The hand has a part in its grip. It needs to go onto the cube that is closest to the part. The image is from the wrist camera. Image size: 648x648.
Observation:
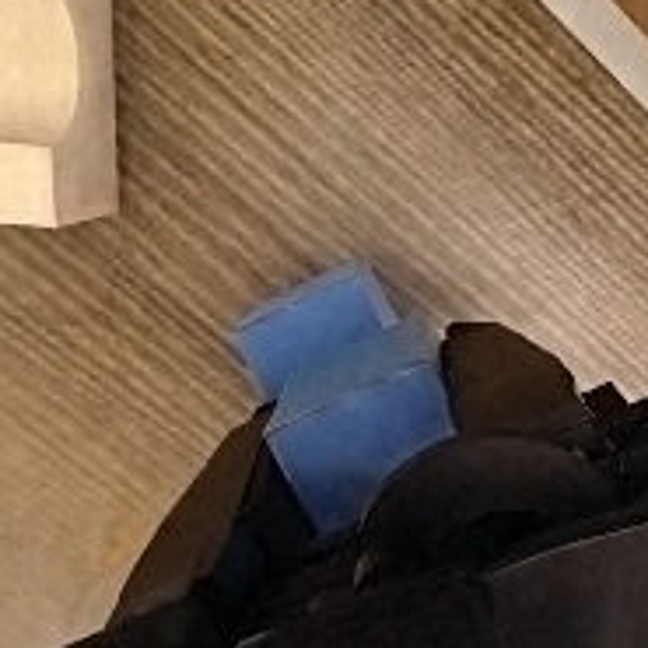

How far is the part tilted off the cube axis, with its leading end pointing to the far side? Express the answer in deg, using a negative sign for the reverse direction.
-1.5
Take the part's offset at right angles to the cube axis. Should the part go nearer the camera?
Yes
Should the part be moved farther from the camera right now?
No
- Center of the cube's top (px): [327, 367]
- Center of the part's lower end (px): [389, 405]
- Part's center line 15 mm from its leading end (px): [387, 436]
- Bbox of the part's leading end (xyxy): [286, 308, 487, 494]
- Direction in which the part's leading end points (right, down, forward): [-0.04, -0.31, 0.95]
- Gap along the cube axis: 9.3 mm
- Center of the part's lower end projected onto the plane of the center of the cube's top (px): [390, 390]
